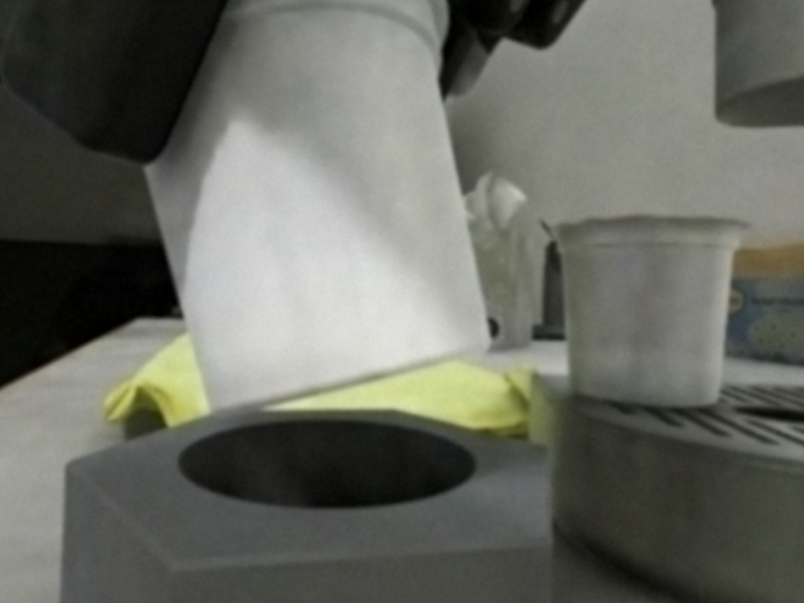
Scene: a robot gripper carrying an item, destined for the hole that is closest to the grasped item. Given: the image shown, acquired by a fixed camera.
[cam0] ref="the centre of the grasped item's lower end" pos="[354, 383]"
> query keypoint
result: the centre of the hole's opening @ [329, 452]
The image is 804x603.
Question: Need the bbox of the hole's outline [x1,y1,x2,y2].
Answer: [177, 419, 476, 509]
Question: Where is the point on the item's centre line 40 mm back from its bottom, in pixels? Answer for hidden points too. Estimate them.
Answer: [287, 100]
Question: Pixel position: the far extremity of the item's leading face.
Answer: [356, 380]
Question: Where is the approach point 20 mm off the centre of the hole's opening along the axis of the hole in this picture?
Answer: [333, 306]
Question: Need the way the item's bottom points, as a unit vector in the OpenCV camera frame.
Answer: [0.24, 0.96, -0.15]
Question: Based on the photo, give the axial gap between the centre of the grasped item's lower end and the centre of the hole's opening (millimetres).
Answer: 10.3 mm
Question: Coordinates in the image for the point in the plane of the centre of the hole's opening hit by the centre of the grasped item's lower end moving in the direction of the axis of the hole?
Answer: [351, 464]
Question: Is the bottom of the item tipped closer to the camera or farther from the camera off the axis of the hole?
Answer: Closer
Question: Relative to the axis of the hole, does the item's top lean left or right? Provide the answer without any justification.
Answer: Left
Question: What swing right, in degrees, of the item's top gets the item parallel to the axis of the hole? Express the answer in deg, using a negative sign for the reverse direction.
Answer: +15.0
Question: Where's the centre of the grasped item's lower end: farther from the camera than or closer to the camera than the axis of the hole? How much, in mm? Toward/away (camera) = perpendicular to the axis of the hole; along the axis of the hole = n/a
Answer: Closer, 5.0 mm
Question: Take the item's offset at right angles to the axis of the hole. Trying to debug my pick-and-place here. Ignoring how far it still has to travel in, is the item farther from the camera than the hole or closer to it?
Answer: Closer
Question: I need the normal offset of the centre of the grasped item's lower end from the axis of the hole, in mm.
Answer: 5.9 mm
